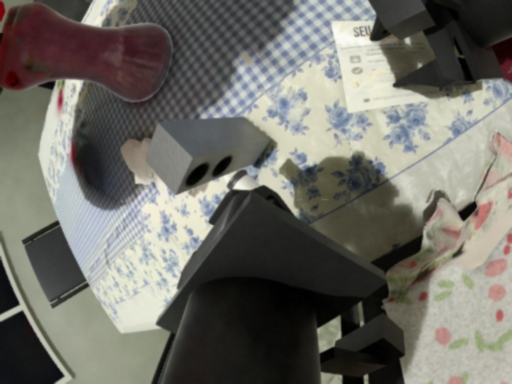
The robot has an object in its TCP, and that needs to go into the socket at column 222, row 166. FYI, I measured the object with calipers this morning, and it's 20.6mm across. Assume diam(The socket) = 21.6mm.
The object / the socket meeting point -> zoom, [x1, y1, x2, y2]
[170, 130, 270, 230]
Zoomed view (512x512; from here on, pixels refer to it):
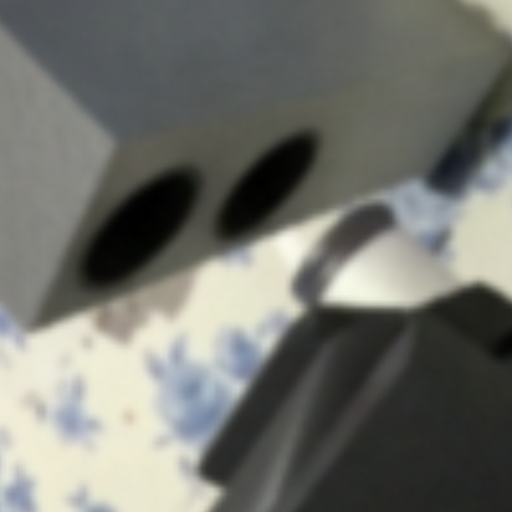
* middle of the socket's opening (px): [268, 186]
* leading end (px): [336, 249]
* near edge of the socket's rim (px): [251, 170]
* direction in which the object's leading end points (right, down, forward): [-0.72, -0.67, 0.20]
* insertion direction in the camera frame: [-0.72, -0.67, 0.17]
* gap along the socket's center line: 20.0 mm
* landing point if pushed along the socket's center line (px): [249, 166]
